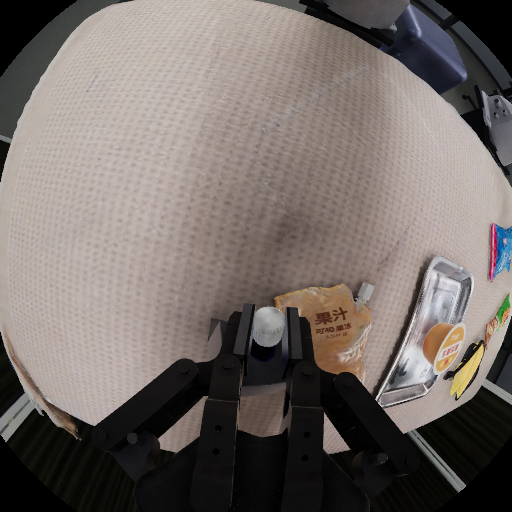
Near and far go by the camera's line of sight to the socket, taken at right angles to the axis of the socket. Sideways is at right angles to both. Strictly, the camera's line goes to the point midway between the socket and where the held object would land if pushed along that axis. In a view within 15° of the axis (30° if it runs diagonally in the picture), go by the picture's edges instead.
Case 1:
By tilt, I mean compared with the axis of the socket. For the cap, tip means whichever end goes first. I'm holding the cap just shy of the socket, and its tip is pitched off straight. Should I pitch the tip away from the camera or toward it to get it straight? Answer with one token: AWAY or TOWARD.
TOWARD

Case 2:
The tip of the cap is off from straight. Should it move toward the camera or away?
toward

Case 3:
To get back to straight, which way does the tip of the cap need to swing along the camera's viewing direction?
Toward the camera

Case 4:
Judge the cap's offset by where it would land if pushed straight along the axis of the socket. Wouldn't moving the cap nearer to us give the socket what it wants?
Yes

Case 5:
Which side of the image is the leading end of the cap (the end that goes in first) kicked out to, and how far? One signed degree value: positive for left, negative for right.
-16°

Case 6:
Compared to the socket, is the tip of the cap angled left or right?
Right.

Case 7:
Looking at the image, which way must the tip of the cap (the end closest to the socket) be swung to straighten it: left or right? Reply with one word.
left
